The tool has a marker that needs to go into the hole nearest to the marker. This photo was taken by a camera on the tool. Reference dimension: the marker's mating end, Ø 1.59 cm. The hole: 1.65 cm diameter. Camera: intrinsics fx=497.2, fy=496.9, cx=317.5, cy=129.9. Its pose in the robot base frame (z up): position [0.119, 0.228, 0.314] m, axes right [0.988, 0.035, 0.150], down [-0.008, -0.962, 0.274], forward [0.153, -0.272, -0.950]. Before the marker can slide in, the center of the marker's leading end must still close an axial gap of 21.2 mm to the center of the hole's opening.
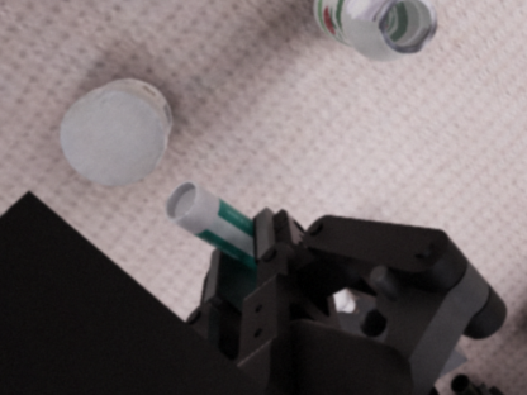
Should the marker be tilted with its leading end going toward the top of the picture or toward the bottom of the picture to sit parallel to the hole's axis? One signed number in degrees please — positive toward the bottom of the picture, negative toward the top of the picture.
-1.2
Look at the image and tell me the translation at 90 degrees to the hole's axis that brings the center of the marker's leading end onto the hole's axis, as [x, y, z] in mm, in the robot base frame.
[-0.4, 0.0, -0.5]
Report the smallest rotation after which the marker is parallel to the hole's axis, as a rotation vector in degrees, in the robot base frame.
[1, 2, -2]
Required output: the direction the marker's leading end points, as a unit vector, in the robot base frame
[0.62, -0.68, -0.39]
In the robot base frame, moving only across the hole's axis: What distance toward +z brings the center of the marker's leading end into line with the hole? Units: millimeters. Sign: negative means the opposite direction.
-0.5
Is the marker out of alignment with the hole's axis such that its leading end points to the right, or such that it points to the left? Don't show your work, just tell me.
right
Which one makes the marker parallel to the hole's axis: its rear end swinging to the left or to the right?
right
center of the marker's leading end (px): [357, 310]
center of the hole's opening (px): [373, 321]
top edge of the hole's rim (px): [372, 306]
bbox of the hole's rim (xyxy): [359, 306, 387, 337]
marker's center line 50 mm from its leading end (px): [304, 277]
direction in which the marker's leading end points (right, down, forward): [0.53, 0.54, 0.65]
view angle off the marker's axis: 33.3 deg
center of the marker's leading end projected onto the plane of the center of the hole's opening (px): [374, 322]
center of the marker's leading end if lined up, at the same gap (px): [356, 310]
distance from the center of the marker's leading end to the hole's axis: 0.7 mm
